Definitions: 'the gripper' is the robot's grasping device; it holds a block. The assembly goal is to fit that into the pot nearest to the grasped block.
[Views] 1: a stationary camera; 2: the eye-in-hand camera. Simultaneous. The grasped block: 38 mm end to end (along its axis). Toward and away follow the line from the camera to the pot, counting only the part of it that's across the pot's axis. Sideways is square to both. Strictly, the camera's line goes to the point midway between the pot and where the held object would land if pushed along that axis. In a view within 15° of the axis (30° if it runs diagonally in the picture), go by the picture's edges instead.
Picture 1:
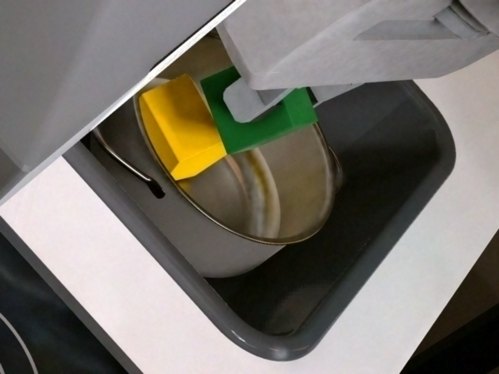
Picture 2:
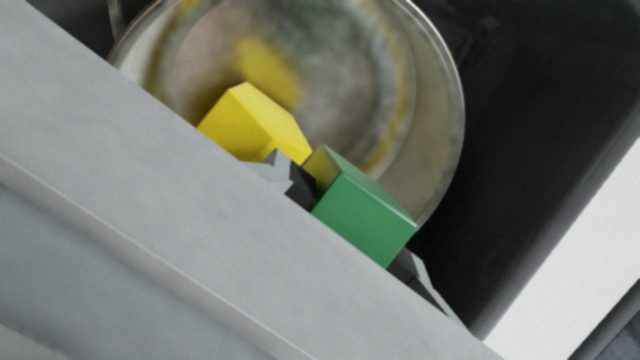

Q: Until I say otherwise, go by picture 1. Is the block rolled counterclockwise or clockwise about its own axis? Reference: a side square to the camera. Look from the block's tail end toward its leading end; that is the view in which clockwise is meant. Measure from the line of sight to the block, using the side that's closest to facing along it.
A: Clockwise
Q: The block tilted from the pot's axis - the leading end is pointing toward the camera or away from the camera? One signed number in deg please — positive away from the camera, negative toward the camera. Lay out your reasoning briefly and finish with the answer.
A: Leading end at (226,115)
10 mm back along its center line: (243,107)
If it were straight, that would be at (239,104)
The difference has a component of 1.6 px away from the camera
At about 1.3 px/mm, that's 1.6 / 1.3 = 1.2 mm
Its tail end leans asin(1.2 / 10) = 7° that way, so its leading end points toward the camera
Final answer: -7
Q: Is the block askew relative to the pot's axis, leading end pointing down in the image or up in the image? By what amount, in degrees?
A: Up, 15 degrees
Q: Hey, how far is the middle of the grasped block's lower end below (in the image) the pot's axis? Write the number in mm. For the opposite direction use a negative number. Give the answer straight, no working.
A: -9.8
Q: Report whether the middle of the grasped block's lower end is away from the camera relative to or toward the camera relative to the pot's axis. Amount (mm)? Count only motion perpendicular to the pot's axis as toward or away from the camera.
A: Toward, 13.9 mm
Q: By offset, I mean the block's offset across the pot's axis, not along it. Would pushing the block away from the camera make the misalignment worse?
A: No
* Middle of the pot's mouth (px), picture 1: (238,132)
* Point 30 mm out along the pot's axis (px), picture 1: (276,99)
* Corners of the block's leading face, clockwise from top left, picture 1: (198,80), (225,76), (253,149), (226,155)
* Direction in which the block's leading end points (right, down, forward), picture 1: [-0.81, 0.33, 0.49]
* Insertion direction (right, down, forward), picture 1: [-0.61, 0.49, 0.62]
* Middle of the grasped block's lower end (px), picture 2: (319,210)
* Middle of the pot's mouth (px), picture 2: (287,155)
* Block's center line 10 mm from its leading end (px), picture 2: (323,220)
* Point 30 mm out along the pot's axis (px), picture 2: (297,206)
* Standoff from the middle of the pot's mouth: 12.0 mm
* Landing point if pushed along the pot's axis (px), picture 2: (314,190)
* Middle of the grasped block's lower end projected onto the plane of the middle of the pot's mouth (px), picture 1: (211,128)
